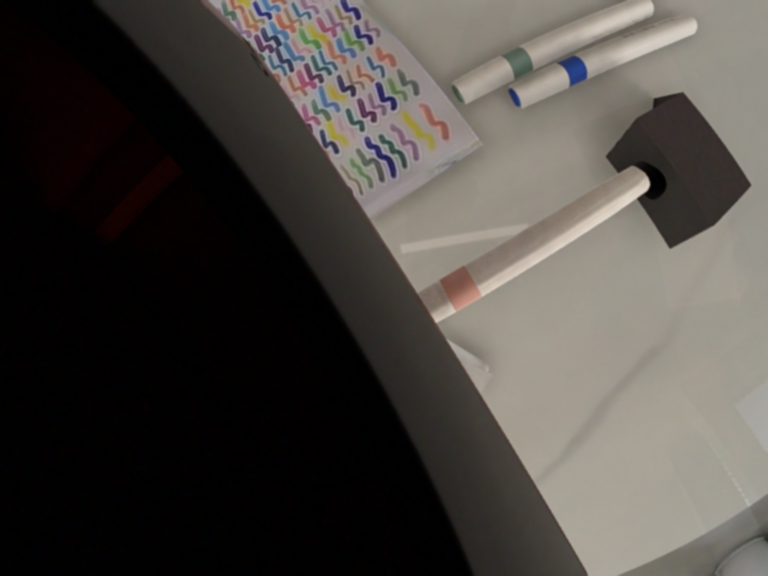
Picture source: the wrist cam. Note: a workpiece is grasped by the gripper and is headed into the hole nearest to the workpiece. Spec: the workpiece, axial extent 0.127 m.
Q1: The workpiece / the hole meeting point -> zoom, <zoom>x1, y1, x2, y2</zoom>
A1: <zoom>530, 100, 710, 280</zoom>
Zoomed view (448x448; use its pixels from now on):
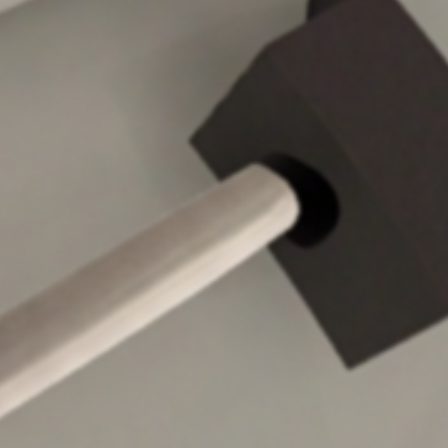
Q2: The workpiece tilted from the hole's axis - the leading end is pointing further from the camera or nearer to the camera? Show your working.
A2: Leading end at [276, 195]
50 mm back along its center line: [48, 338]
If it were straight, that would be at [73, 334]
The difference has a component of 27.8 px further from the camera
At about 3.0 px/mm, that's 27.8 / 3.0 = 9.3 mm
Its tail end leans asin(9.3 / 50) = 11° that way, so its leading end points nearer to the camera
So: nearer
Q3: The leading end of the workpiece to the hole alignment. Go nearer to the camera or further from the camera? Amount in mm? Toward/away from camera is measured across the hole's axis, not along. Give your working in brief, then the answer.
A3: Leading end at [276, 195], hole at [298, 200]
Gap along the axis ≈ 10.9 mm
Pushed straight in, it lands at [310, 170]
Its miss has a component of 26.8 px nearer to the camera
Scale that way ≈ 3.68 px/mm
Offset = 26.8 / 3.68 = 7.3 mm
So: further, 7.3 mm
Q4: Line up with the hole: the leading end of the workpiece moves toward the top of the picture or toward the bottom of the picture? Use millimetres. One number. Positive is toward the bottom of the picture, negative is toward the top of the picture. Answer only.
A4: +2.9
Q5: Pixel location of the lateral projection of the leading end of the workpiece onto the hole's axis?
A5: [263, 224]
